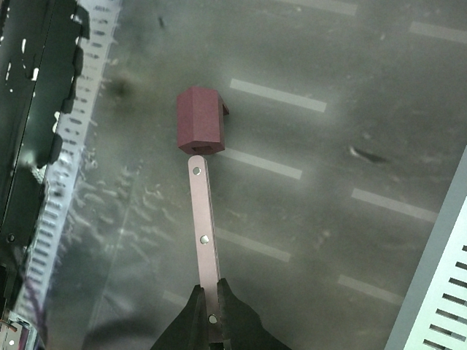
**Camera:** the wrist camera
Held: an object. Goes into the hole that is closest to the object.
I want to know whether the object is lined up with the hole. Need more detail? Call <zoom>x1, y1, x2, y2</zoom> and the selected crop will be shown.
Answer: <zoom>160, 110, 260, 210</zoom>
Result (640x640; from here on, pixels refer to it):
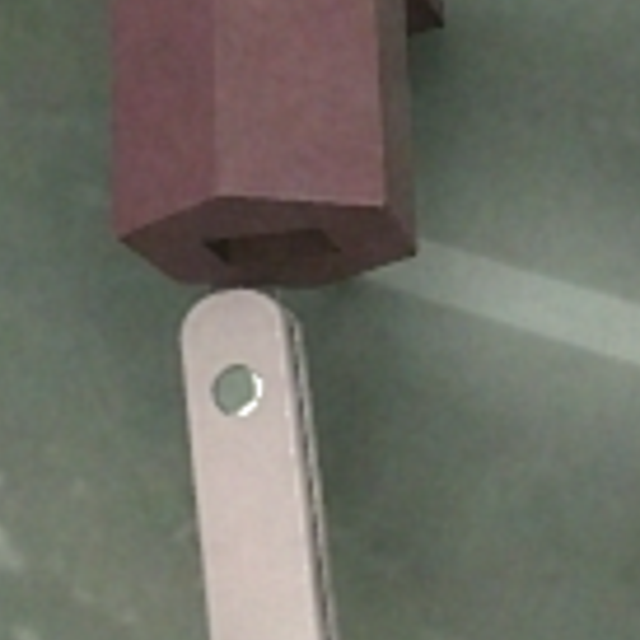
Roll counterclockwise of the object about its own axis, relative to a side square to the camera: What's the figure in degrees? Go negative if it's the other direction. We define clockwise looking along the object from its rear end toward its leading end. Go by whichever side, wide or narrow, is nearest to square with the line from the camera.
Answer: 19
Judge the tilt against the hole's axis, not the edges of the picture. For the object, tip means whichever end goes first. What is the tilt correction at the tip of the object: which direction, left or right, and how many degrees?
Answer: Right, 4°
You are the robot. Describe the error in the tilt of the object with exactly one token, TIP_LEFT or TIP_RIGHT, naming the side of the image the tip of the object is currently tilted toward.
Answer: TIP_LEFT
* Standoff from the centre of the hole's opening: 3 mm
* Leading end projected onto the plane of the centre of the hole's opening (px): (237, 271)
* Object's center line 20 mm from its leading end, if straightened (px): (243, 475)
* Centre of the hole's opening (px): (272, 247)
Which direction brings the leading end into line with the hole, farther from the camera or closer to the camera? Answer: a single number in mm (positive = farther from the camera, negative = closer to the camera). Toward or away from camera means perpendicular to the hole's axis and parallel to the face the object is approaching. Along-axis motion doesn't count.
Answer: -8
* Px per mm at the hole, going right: 9.6
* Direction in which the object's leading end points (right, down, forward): [-0.14, -0.97, 0.19]
